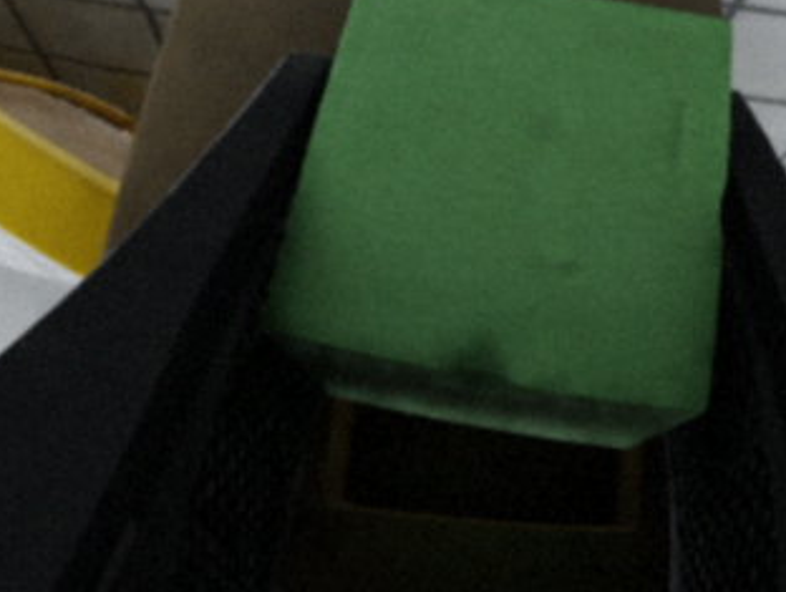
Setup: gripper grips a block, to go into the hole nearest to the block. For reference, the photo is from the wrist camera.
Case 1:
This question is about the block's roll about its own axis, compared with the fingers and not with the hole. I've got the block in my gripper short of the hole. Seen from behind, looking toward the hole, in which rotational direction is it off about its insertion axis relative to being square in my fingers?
Clockwise

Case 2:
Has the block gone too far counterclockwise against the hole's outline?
No

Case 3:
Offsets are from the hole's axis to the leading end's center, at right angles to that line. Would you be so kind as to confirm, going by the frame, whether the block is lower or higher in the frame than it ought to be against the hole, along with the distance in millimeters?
Higher, 10.3 mm

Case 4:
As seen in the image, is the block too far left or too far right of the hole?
Too far right

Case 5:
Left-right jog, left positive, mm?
1.6 mm

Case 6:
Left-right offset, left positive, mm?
-1.6 mm
